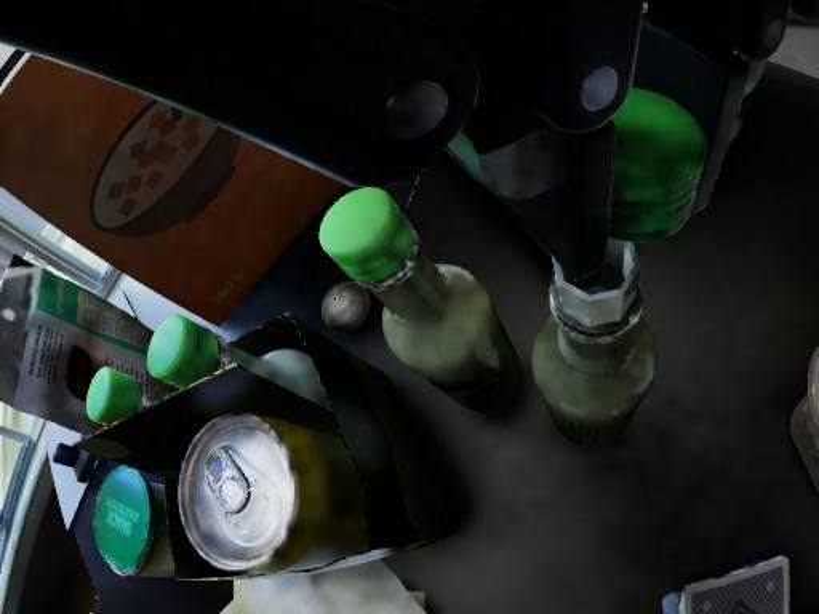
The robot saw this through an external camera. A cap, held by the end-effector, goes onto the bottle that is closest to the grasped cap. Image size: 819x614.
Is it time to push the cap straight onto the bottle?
No. Swing the cap's tail end 5 degrees left and 3 degrees closer to the camera, pivoting on its leading end. Shift the cap 6.7 mm left and 5.1 mm closer to the camera. Then push it straight on.
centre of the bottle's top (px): (595, 260)
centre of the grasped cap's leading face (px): (627, 194)
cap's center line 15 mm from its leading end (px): (635, 134)
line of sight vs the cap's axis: 44 degrees
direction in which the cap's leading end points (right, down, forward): [0.30, 0.46, 0.84]
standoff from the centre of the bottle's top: 17.0 mm
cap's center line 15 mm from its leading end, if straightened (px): (627, 136)
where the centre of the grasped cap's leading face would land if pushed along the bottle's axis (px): (624, 242)
